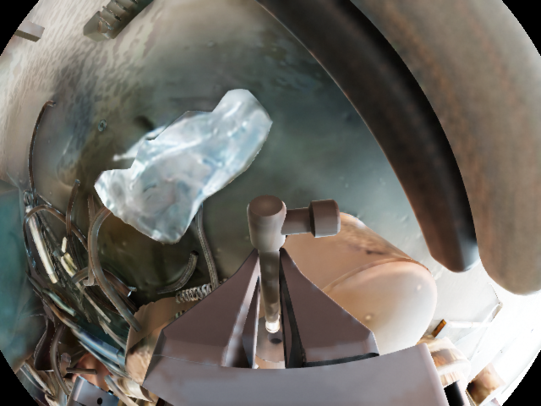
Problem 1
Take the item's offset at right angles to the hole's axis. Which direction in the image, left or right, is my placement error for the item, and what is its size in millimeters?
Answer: Left, 3.0 mm

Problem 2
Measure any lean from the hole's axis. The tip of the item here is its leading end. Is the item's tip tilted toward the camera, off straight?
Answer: No.

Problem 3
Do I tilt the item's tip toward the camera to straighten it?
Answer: Yes.

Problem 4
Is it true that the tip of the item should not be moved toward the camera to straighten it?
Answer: No
